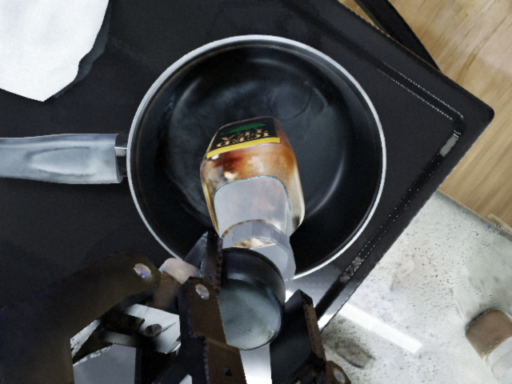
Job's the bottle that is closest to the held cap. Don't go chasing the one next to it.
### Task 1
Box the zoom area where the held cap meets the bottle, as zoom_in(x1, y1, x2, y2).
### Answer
zoom_in(160, 160, 370, 370)
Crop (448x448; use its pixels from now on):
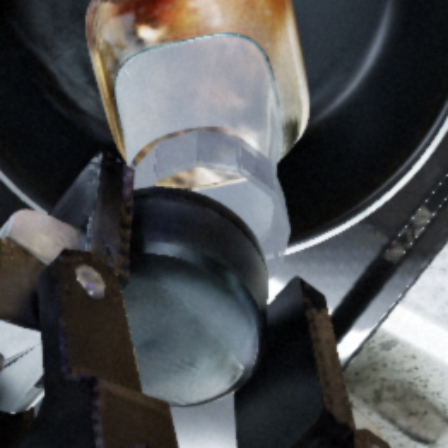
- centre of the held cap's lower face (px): (173, 266)
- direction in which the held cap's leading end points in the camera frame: [0.08, -0.44, 0.89]
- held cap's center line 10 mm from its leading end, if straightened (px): (172, 296)
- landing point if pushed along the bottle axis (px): (174, 252)

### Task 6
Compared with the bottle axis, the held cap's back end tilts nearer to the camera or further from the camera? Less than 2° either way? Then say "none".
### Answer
further

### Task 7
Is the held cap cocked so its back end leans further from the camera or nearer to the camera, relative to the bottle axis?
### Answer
further

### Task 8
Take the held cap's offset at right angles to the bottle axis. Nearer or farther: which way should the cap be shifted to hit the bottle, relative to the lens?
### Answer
Nearer

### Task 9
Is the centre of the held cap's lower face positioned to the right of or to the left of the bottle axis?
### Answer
left

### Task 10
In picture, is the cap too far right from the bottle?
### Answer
No

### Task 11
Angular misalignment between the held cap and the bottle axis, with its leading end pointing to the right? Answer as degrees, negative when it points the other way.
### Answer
5
